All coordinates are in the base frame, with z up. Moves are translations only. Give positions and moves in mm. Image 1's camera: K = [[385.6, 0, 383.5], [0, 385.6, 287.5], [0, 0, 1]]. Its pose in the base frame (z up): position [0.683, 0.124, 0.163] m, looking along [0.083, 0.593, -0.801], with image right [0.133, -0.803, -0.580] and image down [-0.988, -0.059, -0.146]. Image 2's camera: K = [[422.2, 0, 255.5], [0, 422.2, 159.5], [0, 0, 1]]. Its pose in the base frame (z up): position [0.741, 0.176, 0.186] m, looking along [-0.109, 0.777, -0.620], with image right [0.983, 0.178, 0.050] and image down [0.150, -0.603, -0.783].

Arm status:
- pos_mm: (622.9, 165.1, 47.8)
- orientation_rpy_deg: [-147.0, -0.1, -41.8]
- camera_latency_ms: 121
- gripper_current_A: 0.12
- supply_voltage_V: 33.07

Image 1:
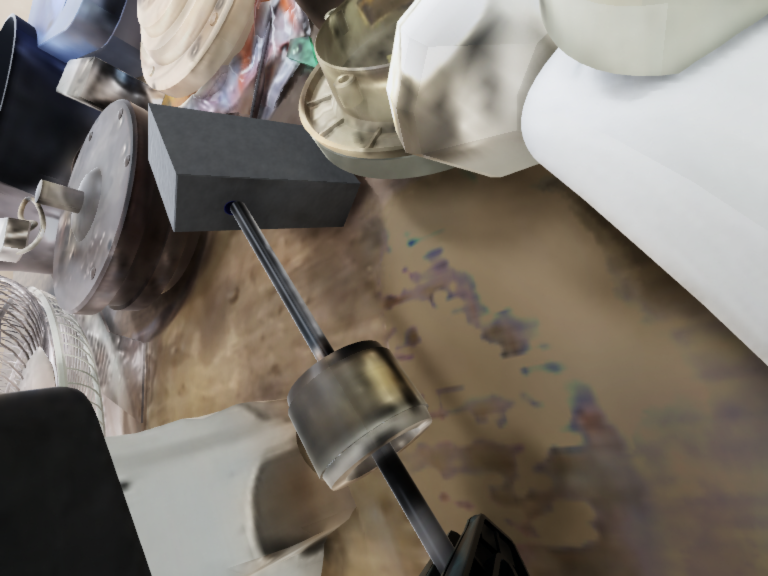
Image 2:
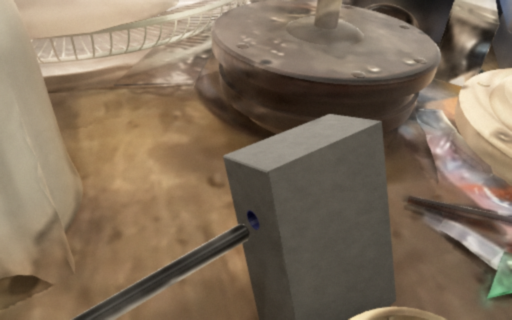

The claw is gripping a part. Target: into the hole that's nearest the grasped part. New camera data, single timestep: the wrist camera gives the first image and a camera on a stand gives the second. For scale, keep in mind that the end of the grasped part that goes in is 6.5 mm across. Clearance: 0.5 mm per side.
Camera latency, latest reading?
121 ms
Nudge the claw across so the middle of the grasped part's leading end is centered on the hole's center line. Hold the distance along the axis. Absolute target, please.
(618.6, 169.2, 43.5)
